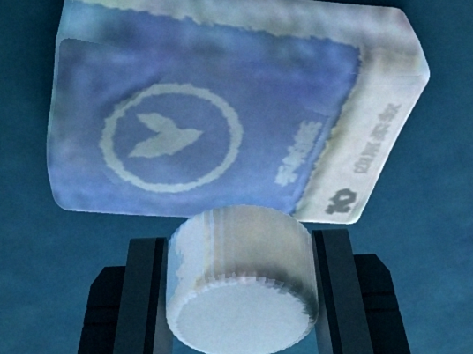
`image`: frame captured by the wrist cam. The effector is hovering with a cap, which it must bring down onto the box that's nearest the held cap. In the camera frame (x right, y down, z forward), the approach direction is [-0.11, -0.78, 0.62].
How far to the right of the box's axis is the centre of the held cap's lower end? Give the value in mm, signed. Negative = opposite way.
+0.2
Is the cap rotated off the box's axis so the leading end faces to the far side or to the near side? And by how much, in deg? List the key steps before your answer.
If it were straight, the cap would be seen about 56° from end-on
It's seen about 52° from end-on
Its tail end leans 56 - 52 = 4° to the near side, so its leading end points to the far side
Answer: Far side, 4 degrees
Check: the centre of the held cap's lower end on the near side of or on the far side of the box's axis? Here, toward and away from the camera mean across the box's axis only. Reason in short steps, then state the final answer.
Leading end at [240, 251], box at [228, 150]
Gap along the axis ≈ 23.3 mm
Pushed straight on, it lands at [231, 164]
Its miss has a component of 14.6 px to the far side
Scale that way ≈ 2.99 px/mm
Offset = 14.6 / 2.99 = 4.9 mm
Answer: Far side
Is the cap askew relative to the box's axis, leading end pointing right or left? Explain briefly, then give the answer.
Leading end at [240, 251]
10 mm back along its center line: [242, 291]
If it were straight, that would be at [245, 293]
The difference has a component of 2.9 px left
At about 5.12 px/mm, that's 2.9 / 5.12 = 0.6 mm
Its tail end leans asin(0.6 / 10) = 3° that way, so its leading end points right
Answer: Right
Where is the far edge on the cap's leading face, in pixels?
[244, 293]
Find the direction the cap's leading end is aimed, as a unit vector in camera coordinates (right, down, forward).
[-0.05, -0.74, 0.67]
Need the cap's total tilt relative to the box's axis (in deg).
5 degrees
